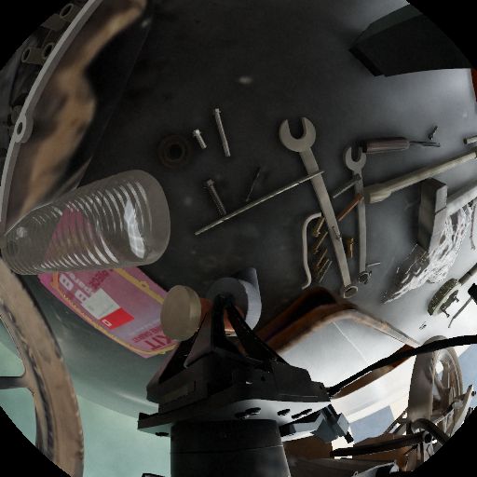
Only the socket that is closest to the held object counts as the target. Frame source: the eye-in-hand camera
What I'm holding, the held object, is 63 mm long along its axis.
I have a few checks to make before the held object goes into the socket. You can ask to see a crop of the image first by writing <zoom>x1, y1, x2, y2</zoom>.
<zoom>120, 210, 280, 370</zoom>
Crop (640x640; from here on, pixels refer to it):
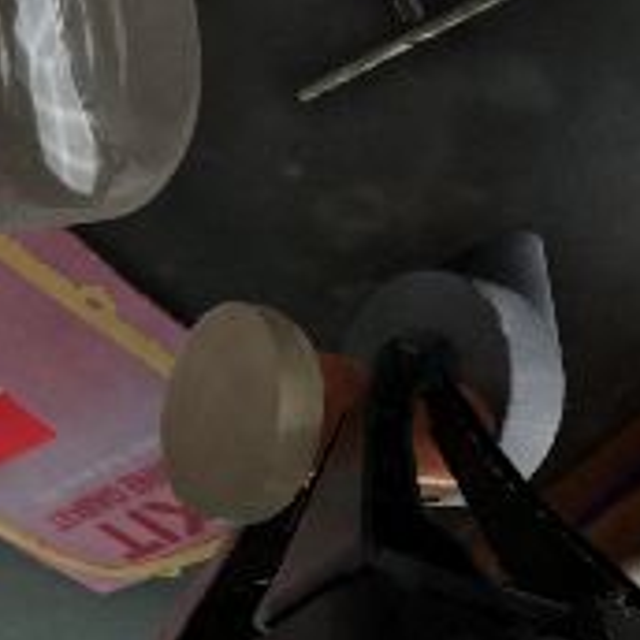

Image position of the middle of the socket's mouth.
(413, 385)

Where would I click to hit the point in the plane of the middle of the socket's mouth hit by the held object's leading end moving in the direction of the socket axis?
(463, 441)

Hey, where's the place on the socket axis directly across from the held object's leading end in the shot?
(403, 383)

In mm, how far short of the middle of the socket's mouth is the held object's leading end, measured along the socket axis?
3.7 mm

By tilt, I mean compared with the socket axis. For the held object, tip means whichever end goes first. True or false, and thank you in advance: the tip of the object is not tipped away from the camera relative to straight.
True

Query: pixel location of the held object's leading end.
(453, 440)

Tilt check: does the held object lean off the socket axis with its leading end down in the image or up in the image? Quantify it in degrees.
Down, 2°

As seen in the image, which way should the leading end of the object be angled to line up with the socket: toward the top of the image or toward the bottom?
top

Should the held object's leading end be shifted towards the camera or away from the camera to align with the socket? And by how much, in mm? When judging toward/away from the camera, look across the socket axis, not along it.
Away, 17.6 mm

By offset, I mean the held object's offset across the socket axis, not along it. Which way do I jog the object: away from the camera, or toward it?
away

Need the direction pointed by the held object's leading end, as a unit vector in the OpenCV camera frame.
[0.65, 0.38, 0.66]

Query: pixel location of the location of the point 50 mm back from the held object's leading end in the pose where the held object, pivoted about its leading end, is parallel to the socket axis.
(274, 421)

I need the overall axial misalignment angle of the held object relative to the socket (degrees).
3°
